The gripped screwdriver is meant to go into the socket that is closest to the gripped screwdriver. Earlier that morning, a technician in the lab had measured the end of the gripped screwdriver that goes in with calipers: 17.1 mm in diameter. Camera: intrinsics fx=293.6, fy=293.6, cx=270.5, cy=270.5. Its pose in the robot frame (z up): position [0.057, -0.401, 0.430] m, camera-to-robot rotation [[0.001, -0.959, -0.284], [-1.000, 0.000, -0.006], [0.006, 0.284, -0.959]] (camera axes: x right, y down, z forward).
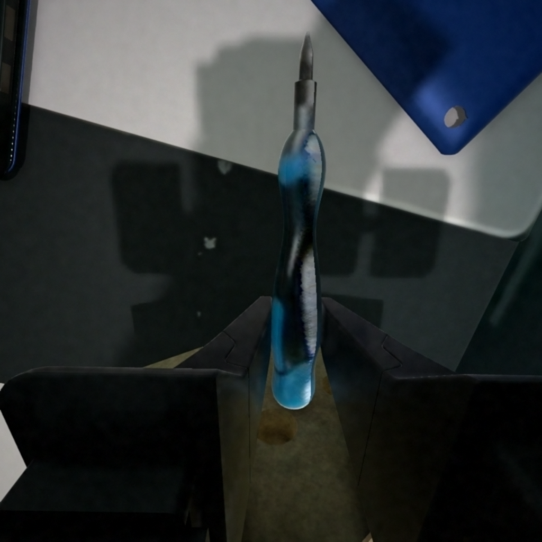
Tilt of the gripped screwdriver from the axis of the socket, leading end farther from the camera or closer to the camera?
Farther

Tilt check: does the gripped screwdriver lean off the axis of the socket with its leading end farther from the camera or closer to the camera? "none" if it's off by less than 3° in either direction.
Farther

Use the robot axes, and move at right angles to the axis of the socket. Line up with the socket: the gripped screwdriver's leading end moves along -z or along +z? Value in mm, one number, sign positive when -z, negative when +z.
-7

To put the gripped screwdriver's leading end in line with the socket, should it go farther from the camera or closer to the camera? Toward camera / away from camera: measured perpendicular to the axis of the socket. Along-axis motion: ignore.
Closer

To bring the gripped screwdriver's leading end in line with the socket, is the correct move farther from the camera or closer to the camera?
Closer

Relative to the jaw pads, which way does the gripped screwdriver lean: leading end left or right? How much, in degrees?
1° right

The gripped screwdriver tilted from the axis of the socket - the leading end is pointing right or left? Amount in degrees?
1° left

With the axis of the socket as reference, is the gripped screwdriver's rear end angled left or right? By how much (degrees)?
1° right

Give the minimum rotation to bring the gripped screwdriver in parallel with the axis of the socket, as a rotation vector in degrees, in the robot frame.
[0, 4, 1]

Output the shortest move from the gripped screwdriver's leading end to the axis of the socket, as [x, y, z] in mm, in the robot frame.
[0.0, 7.3, 6.6]

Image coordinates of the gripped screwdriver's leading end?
(292, 397)

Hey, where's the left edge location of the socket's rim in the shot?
(252, 424)

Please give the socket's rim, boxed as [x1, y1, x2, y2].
[251, 408, 297, 444]

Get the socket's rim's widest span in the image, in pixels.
46

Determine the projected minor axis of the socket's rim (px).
36

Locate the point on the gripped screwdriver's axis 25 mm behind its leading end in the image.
(295, 345)

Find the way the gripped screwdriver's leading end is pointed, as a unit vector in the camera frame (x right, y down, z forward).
[-0.01, 0.93, 0.36]

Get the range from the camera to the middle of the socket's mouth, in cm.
12.9 cm

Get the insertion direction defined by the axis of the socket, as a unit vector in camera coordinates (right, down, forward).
[0.00, 0.96, 0.28]

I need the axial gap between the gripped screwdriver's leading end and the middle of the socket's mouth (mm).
7

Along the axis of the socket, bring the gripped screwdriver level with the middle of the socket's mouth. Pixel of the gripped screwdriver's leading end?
(292, 412)

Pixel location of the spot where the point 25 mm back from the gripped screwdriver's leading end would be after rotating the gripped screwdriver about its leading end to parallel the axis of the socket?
(294, 342)

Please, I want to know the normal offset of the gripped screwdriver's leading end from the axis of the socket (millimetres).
10
